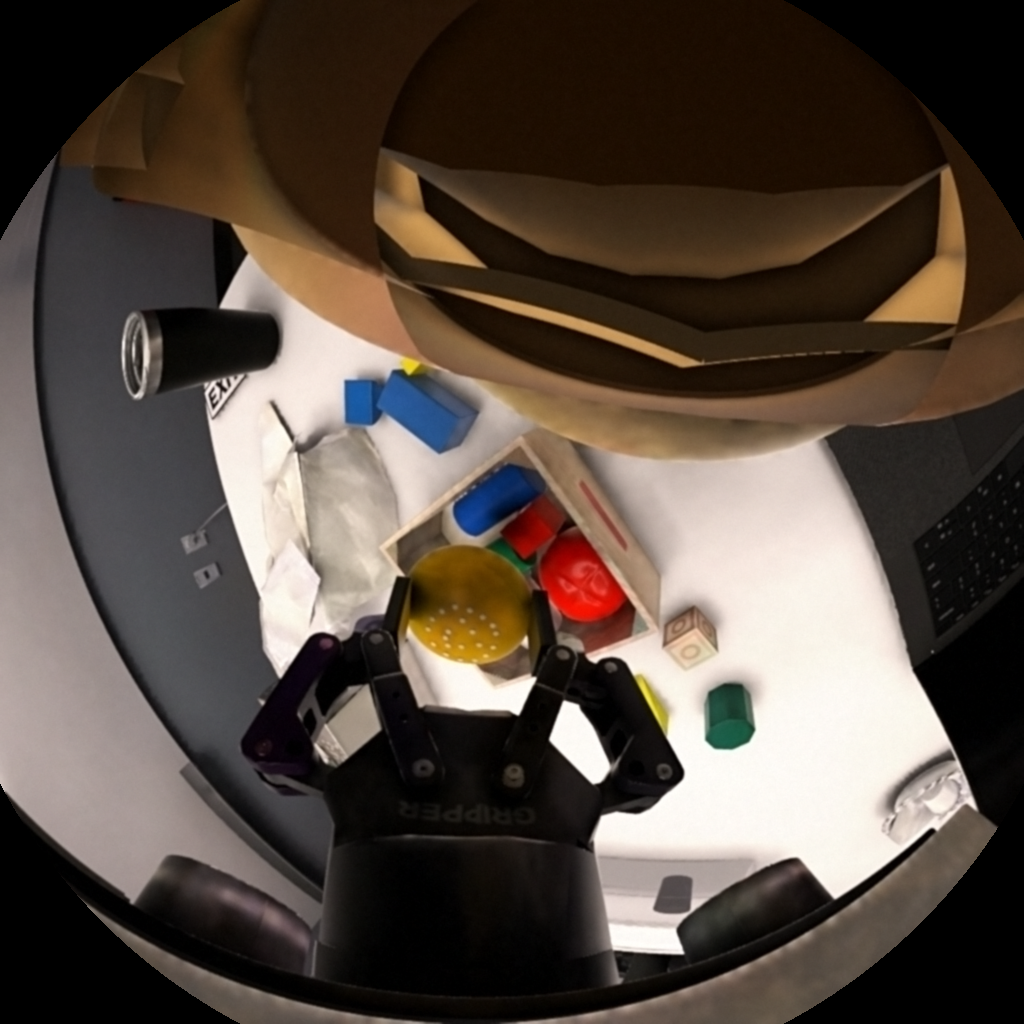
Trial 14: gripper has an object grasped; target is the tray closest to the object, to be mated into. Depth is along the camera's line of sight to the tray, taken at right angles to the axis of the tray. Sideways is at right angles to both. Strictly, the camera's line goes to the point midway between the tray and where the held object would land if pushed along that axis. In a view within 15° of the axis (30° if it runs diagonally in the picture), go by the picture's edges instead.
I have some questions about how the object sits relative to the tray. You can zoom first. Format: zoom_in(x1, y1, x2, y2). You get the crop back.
zoom_in(270, 300, 740, 770)
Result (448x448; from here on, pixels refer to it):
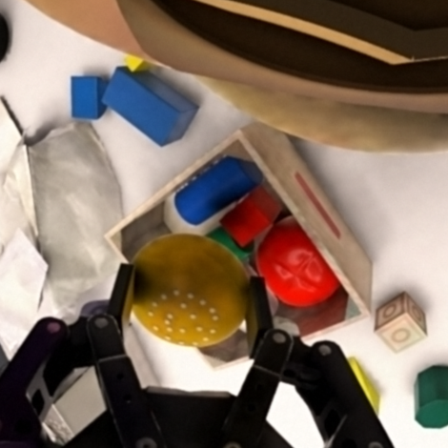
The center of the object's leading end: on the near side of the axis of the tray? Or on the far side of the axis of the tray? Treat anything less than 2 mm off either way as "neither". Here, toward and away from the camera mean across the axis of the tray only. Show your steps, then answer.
Leading end at [189, 287], tray at [224, 274]
Gap along the axis ≈ 35.7 mm
Pushed straight in, it lands at [215, 256]
Its miss has a component of 8.6 px to the near side
Scale that way ≈ 1.3 px/mm
Offset = 8.6 / 1.3 = 6.6 mm
Final answer: near side
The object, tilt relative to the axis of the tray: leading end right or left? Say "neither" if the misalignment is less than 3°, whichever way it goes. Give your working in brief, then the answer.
Leading end at [189, 287]
20 mm back along its center line: [181, 309]
If it were straight, that would be at [171, 308]
The difference has a component of 8.5 px right
At about 2.05 px/mm, that's 8.5 / 2.05 = 4.1 mm
Its rear end leans asin(4.1 / 20) = 12° that way, so its leading end points left
Final answer: left
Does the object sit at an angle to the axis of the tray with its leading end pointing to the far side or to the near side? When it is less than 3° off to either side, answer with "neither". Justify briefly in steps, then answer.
If it were straight, the object would be seen about 43° from end-on
It's seen about 35° from end-on
Its rear end leans 43 - 35 = 8° to the near side, so its leading end points to the far side
Final answer: far side
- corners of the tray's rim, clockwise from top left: [109, 237], [239, 136], [361, 313], [213, 368]
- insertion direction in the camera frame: [0.35, -0.34, 0.87]
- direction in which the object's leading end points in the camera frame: [0.10, -0.34, 0.94]
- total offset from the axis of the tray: 13.0 mm
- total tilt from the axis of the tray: 15°
